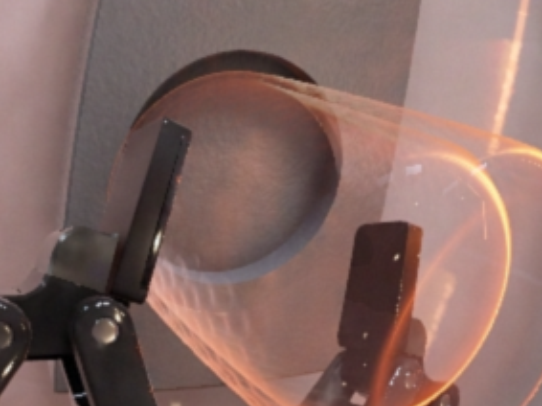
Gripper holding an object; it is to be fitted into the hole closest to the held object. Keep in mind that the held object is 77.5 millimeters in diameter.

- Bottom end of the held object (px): (235, 201)
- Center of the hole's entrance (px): (241, 173)
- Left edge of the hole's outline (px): (120, 187)
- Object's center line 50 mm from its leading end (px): (333, 257)
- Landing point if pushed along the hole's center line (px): (218, 189)
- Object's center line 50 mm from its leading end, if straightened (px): (330, 266)

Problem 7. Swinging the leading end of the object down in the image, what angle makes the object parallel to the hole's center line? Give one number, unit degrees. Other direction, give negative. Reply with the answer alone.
-2

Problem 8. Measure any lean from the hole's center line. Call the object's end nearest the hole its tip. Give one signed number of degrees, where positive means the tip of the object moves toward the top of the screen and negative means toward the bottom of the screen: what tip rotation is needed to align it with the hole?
2

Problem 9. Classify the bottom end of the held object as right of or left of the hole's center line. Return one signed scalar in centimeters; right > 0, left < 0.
-0.8

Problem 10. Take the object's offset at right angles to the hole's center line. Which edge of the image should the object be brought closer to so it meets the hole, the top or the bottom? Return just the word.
top

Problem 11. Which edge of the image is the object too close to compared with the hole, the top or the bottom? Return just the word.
bottom

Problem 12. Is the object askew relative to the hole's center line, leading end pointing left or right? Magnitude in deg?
Left, 1°
